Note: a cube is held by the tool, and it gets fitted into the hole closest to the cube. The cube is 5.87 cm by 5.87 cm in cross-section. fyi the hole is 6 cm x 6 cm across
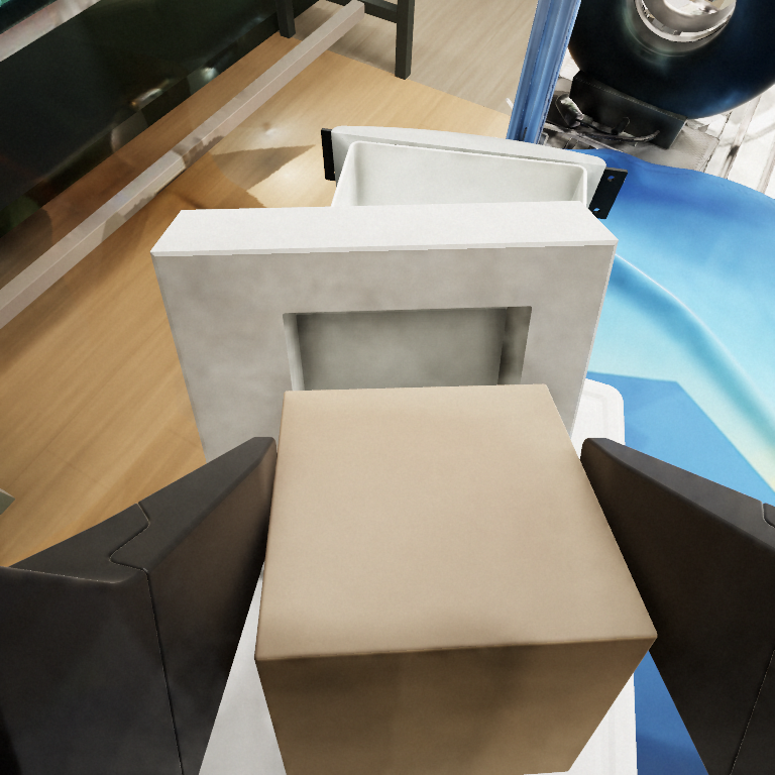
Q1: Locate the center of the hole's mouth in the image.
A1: (406, 408)

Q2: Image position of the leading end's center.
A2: (410, 475)

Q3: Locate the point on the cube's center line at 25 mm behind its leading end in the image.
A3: (422, 560)

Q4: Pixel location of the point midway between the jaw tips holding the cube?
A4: (419, 463)

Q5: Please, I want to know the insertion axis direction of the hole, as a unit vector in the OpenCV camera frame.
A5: [-0.04, -0.59, 0.81]

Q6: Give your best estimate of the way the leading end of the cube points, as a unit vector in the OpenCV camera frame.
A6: [-0.07, -0.64, 0.77]

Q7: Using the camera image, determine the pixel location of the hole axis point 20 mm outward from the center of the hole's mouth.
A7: (412, 459)

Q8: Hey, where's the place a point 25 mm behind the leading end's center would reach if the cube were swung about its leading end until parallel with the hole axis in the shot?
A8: (419, 556)

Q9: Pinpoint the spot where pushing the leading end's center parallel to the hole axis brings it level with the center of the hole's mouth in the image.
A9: (406, 431)

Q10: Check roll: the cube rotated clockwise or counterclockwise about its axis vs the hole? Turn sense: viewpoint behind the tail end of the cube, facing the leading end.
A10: Clockwise

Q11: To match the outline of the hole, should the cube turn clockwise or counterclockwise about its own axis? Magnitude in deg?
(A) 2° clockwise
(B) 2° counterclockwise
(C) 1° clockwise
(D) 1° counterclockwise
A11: B

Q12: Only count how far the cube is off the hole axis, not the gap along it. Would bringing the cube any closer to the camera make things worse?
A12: No

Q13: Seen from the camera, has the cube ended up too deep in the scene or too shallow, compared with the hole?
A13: Too deep

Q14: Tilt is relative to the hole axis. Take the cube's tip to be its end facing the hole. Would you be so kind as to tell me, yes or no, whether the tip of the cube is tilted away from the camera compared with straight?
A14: No

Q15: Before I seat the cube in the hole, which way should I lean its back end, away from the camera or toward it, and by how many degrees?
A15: Toward the camera, by 4 degrees.

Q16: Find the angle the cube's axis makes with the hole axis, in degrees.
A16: 4°
